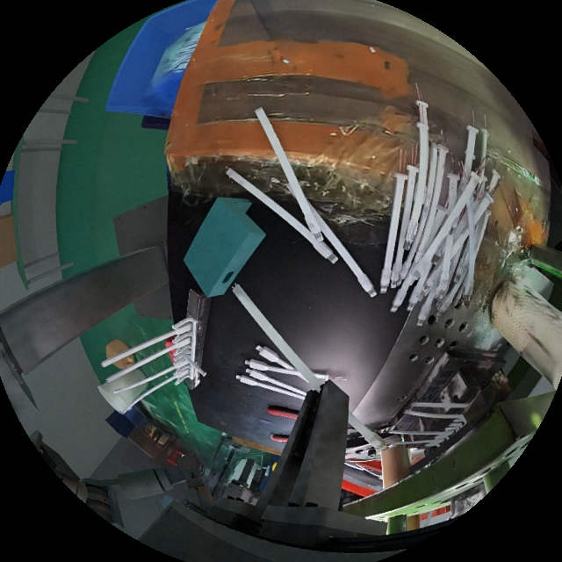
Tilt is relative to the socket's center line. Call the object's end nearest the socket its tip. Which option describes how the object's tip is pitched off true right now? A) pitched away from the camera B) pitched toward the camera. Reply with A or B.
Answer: B
